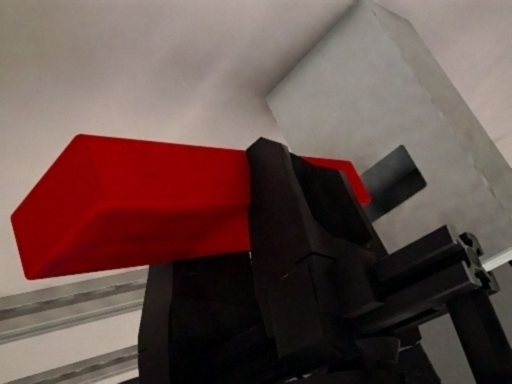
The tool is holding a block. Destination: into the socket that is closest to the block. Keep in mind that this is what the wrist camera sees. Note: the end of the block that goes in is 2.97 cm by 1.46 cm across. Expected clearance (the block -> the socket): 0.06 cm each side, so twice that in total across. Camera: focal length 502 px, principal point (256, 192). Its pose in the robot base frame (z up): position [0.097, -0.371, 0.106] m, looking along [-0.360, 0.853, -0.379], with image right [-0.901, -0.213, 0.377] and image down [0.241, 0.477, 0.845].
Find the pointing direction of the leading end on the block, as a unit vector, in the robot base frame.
[-0.85, 0.52, -0.04]

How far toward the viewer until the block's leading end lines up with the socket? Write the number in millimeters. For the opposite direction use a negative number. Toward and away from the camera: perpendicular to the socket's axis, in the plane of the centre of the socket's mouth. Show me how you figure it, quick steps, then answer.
Leading end at (327, 204), socket at (377, 190)
Gap along the axis ≈ 15.0 mm
Pushed straight in, it lands at (353, 204)
Its miss has a component of 23.5 px away from the viewer
Scale that way ≈ 2.63 px/mm
Offset = 23.5 / 2.63 = 8.9 mm
=> +8.9

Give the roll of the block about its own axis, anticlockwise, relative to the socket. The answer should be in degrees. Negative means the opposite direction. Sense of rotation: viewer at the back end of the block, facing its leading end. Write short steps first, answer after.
Across its leading end, its midline runs from (317, 184) to (337, 224)
Matched to the socket, that would run from (317, 185) to (338, 224)
So it's rolled about 2° clockwise
=> -2

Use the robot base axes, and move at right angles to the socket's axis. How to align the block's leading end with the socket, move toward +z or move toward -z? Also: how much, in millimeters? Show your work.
Move toward the bottom of the picture ≈ -4.5 mm, along [0.25, 0.47, 0.84]
Move away from the viewer ≈ -8.9 mm, along [0.40, 0.74, -0.54]
z: -4.5 × 0.84 + -8.9 × -0.54 = 1.0 mm
=> 1.0 mm +z

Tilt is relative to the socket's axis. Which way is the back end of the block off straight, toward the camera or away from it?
Toward the camera, by 4°.

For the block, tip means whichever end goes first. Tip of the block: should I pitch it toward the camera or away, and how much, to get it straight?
Toward, 4°

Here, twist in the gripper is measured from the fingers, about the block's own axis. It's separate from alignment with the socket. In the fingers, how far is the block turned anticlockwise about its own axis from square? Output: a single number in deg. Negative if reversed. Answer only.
+1

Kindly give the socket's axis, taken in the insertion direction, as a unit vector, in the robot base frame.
[-0.88, 0.47, 0.00]

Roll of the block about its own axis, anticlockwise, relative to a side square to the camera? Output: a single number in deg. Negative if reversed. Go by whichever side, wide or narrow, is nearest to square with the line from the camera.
+29

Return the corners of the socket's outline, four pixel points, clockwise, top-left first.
(333, 195), (402, 143), (428, 185), (353, 235)

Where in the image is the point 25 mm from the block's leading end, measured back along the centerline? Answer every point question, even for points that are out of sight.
(279, 204)

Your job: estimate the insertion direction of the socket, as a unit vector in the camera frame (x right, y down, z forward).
[0.69, 0.01, 0.72]

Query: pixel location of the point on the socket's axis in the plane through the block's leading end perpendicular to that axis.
(351, 190)

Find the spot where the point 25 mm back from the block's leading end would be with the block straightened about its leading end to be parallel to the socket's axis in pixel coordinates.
(274, 204)
